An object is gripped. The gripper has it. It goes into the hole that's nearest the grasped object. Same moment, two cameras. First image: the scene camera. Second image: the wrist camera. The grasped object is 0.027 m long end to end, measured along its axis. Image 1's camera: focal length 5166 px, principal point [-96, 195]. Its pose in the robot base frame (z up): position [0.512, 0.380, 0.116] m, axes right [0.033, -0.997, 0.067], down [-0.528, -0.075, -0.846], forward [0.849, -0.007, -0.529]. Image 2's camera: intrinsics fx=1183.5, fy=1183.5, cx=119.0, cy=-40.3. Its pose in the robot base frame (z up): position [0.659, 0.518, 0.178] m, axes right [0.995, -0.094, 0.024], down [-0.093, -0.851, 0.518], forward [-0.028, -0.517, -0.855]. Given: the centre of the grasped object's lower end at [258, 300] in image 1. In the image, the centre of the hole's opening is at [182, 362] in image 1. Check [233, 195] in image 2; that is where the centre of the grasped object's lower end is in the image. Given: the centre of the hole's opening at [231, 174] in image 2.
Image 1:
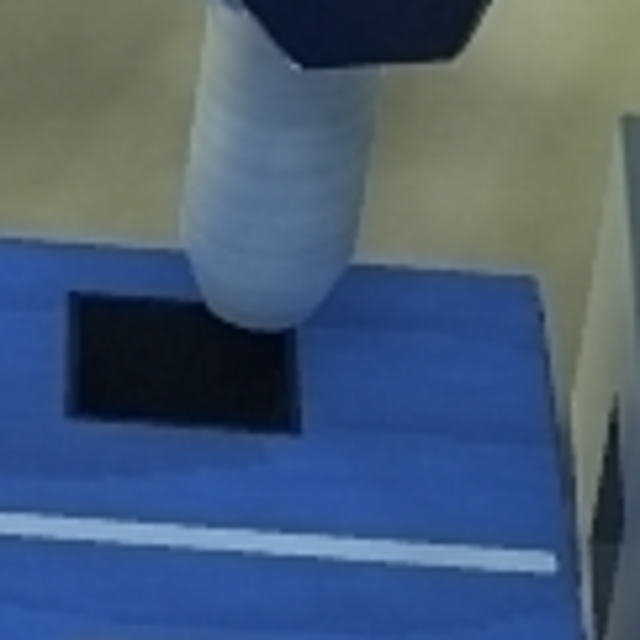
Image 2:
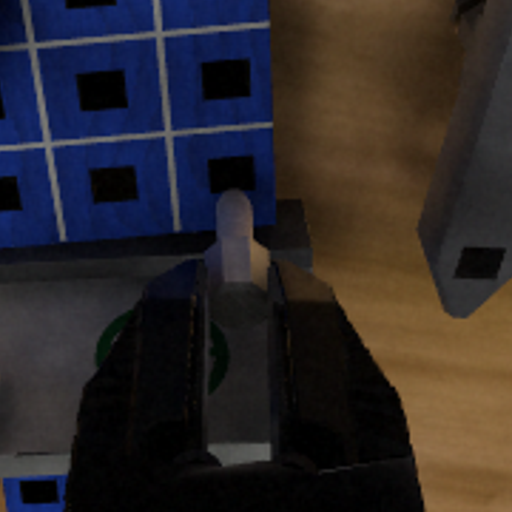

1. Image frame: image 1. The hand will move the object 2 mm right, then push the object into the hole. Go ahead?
Not yet. That move goes the wrong way. Tilt the object's rear end 4° farther from the camera, pivoting on its leading end. Move the object 2 mm left. Then slide it straight in.
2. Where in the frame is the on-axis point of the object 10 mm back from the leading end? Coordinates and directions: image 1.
[291, 76]
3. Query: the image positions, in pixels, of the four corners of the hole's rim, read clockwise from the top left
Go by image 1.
[76, 296], [285, 312], [292, 431], [75, 414]
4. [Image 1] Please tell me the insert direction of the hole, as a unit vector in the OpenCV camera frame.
[-0.07, 0.85, 0.53]
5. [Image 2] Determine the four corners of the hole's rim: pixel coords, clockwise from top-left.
[209, 160], [252, 156], [253, 188], [211, 192]
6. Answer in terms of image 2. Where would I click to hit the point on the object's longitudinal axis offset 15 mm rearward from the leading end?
[236, 256]
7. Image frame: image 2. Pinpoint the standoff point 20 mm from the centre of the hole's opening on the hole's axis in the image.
[244, 252]
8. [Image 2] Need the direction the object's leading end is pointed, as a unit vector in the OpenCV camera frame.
[0.05, -0.53, 0.85]
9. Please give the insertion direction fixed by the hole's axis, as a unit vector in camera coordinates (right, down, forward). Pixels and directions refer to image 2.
[-0.02, -0.52, 0.86]
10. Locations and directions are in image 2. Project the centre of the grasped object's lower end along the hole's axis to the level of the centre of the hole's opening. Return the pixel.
[231, 184]
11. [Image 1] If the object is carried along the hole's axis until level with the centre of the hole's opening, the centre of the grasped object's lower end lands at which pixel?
[249, 370]
